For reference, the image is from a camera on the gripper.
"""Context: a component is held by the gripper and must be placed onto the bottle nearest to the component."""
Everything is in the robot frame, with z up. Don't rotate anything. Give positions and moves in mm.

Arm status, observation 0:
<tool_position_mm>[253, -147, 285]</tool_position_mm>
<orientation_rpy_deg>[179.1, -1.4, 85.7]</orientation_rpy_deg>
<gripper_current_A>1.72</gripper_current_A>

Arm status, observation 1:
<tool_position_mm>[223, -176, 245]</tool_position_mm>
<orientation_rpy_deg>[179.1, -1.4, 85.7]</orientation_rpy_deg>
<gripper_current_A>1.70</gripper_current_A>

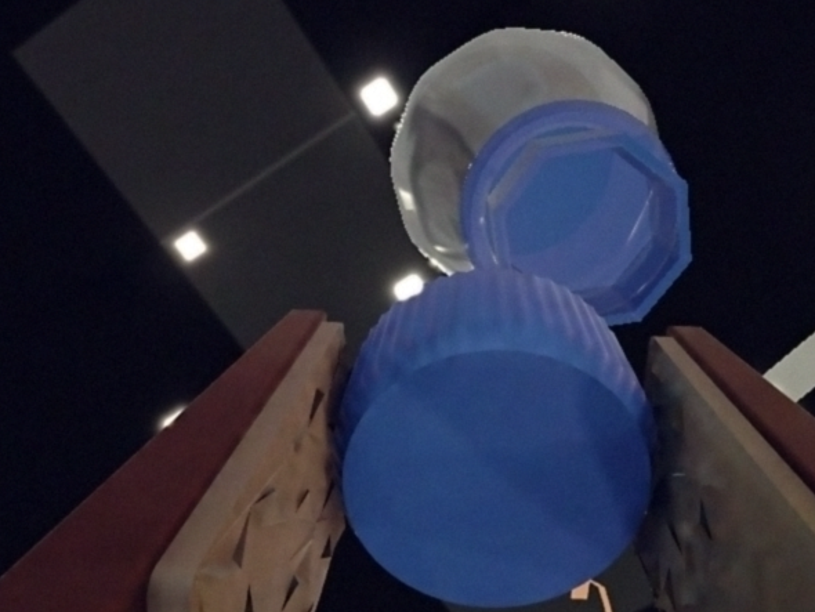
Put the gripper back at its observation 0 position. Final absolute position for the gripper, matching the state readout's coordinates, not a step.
[253, -147, 285]
